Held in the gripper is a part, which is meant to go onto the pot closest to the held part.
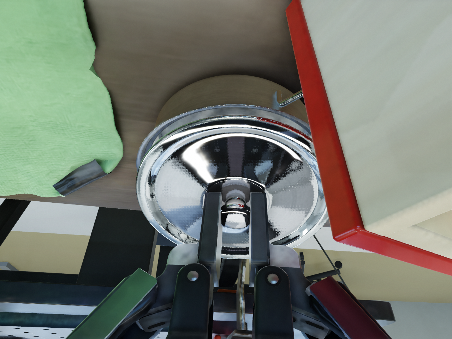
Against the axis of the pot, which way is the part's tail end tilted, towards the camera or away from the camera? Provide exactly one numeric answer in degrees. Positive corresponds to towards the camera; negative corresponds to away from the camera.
+13

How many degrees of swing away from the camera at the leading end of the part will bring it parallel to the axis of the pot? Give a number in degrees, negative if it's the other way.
-13

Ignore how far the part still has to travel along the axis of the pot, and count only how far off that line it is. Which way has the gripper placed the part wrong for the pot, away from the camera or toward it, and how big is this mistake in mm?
Away from the camera, 1.8 mm.

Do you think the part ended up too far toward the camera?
No
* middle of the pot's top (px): (233, 177)
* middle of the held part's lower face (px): (235, 199)
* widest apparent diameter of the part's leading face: 201 px
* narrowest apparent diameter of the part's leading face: 142 px
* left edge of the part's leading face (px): (138, 198)
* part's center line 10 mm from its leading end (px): (235, 214)
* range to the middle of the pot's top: 15.7 cm
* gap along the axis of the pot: 12.0 mm
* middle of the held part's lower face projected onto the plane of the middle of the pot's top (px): (235, 179)
